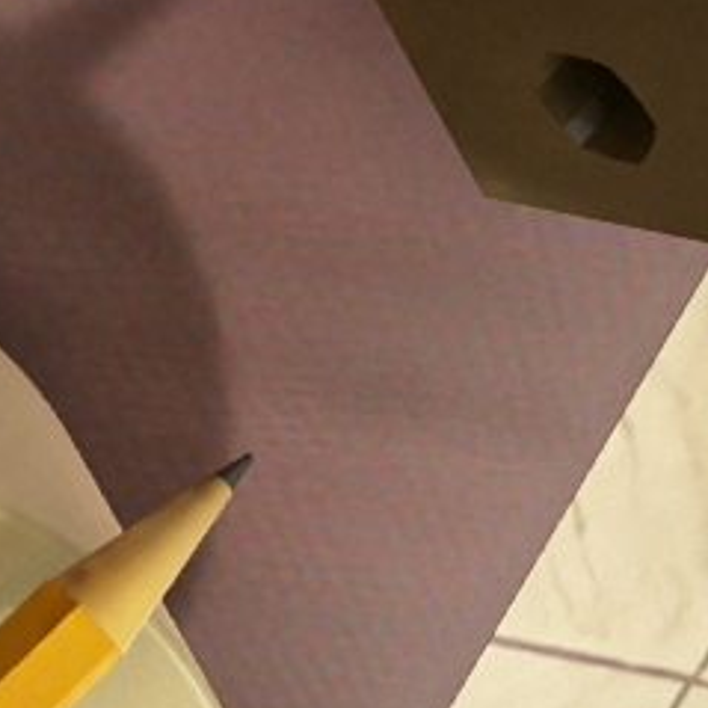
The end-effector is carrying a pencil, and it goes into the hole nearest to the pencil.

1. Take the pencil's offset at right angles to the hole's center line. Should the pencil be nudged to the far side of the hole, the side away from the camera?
No
